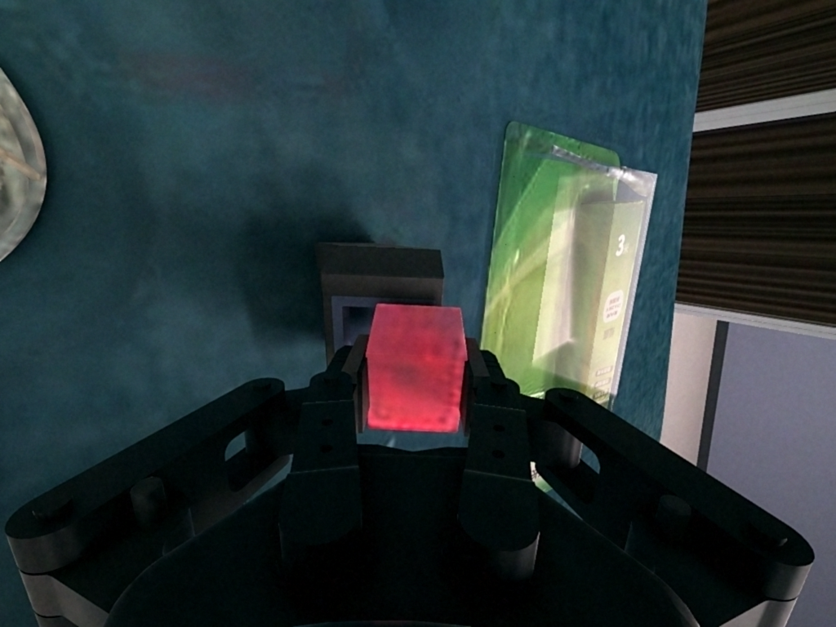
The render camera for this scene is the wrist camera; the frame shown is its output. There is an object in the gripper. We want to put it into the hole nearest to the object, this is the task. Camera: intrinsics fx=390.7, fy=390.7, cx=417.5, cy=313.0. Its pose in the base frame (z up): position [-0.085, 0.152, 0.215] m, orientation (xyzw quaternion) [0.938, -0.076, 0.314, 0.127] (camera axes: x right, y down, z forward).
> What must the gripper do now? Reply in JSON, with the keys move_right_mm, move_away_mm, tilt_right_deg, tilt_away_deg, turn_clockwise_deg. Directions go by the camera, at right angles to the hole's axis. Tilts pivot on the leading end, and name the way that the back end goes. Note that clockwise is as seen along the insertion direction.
{"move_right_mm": -14.6, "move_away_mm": 6.9, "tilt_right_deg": 0, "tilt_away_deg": -6, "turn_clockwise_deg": 0}

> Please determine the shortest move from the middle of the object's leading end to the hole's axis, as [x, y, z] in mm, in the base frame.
[-11.7, -4.2, -10.2]

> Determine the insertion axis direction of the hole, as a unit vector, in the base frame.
[0.62, 0.16, -0.77]

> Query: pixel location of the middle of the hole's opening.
(383,345)

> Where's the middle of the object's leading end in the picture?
(416,341)

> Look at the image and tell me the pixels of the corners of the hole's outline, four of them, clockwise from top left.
(342,306), (424,309), (421,381), (345,378)

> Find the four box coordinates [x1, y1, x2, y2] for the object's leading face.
[376, 303, 460, 375]

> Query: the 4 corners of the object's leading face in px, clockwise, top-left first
(376,303), (460,307), (452,375), (377,371)

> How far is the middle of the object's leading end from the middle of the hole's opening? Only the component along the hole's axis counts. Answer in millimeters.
5 mm

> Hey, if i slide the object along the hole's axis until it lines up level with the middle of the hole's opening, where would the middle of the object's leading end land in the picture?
(417,335)

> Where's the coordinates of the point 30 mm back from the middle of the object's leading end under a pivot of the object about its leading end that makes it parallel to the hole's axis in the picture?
(415,382)

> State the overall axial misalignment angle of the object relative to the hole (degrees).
6°
